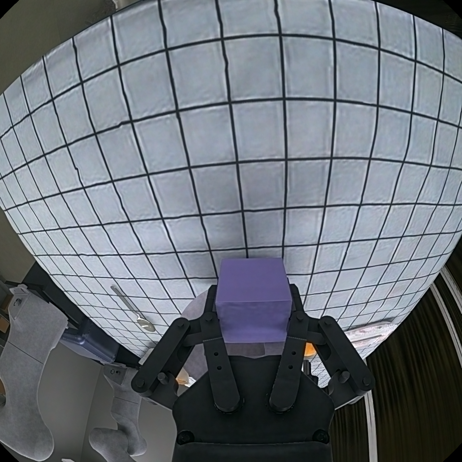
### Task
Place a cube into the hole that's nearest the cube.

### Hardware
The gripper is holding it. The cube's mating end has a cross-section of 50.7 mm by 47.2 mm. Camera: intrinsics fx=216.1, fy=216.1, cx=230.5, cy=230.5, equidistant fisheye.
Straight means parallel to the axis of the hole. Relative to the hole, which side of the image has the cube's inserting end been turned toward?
Left
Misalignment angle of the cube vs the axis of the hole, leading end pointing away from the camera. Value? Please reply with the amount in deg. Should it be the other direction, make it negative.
-11
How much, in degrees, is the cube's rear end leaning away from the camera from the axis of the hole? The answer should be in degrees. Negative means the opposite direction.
+11
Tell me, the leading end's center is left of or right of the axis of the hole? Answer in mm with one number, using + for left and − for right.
-18
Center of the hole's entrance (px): [234, 331]
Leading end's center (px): [253, 320]
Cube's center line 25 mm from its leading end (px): [254, 301]
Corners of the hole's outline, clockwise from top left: [209, 308], [262, 306], [264, 355], [203, 355]
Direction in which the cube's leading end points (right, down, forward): [0.06, 0.88, 0.47]
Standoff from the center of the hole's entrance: 16 mm
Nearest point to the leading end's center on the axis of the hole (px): [232, 323]
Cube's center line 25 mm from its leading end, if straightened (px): [252, 306]
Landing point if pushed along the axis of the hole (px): [254, 328]
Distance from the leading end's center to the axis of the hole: 18 mm
